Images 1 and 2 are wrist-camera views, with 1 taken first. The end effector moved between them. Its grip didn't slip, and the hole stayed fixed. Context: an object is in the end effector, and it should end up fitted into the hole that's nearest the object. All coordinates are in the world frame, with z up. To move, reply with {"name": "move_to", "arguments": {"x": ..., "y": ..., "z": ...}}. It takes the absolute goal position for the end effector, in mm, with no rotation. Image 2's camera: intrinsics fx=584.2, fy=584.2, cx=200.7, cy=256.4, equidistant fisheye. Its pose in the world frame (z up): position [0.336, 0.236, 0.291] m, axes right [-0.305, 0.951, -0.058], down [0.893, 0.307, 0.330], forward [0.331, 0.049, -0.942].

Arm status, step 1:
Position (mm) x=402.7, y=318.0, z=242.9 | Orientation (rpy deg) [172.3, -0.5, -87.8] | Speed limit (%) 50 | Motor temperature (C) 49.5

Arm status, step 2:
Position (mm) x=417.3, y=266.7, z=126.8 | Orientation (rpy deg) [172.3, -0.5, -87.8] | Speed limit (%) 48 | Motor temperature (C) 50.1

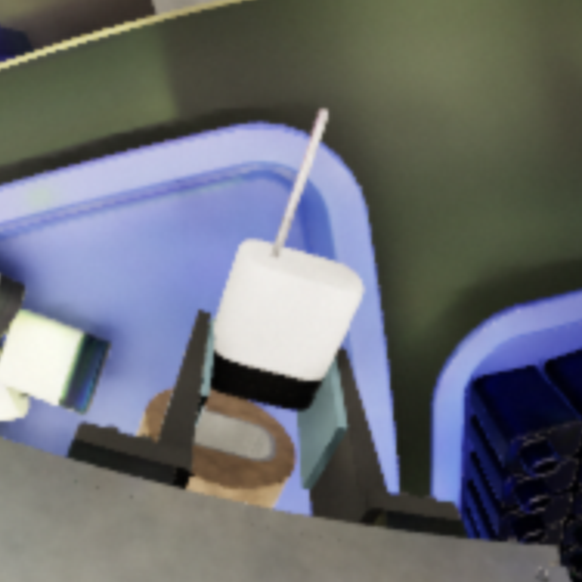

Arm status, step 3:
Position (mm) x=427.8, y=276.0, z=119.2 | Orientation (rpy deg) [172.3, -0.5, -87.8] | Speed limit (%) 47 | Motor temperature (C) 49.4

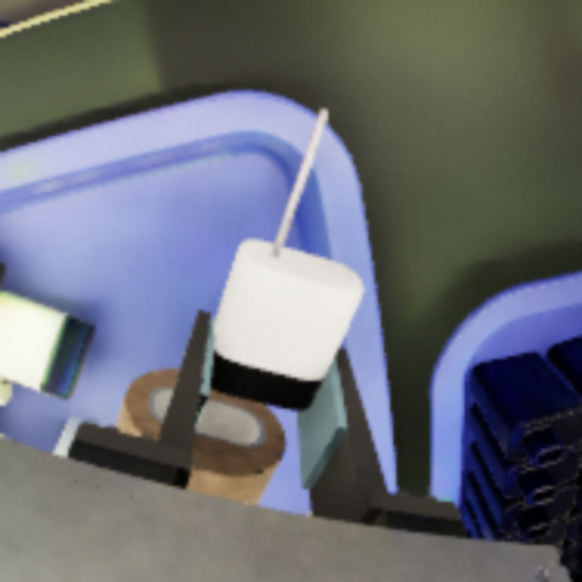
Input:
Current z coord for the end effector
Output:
119.2 mm

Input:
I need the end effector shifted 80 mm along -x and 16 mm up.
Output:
{"name": "move_to", "arguments": {"x": 347.8, "y": 276.0, "z": 135.2}}
